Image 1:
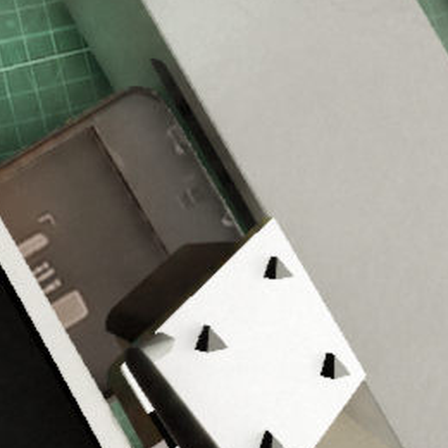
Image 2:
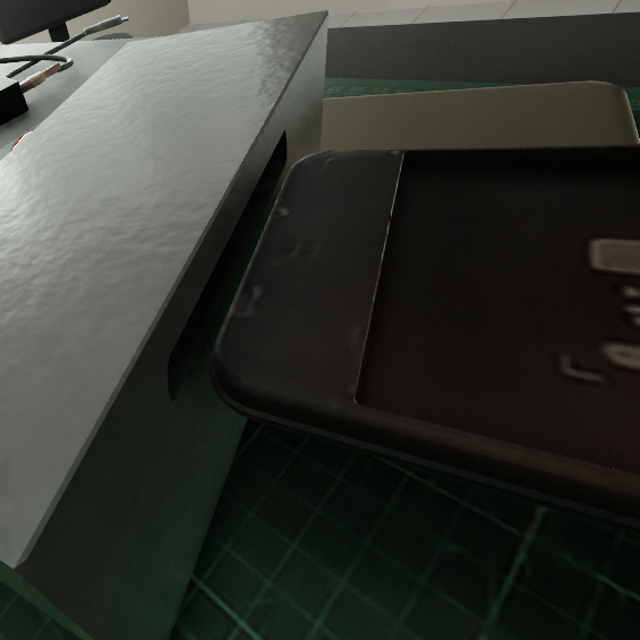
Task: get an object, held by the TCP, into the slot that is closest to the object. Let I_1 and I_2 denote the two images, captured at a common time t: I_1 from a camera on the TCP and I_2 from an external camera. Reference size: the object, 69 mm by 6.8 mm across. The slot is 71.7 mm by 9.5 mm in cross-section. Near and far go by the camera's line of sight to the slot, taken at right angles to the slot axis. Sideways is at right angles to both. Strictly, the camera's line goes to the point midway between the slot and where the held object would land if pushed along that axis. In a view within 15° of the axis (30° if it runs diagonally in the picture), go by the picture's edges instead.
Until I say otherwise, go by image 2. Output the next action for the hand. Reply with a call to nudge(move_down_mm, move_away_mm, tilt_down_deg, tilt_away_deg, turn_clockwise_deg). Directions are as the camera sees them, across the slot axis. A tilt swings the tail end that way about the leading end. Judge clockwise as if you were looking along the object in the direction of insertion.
nudge(-2.4, -4.6, 1, 0, 1)

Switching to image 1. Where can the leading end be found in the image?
(214, 183)

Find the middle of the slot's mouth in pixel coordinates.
(223, 176)

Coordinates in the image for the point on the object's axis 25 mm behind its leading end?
(136, 231)

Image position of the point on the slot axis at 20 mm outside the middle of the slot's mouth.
(158, 215)

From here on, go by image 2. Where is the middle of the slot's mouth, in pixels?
(240, 240)

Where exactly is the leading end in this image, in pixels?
(251, 253)

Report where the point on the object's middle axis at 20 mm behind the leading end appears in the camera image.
(371, 266)

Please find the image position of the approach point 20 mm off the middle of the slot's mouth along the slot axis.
(363, 252)

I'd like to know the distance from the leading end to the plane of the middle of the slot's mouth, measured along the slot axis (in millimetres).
1

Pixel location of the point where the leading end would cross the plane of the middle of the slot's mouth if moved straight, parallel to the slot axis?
(244, 252)

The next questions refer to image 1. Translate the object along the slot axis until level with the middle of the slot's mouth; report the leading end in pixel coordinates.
(219, 180)
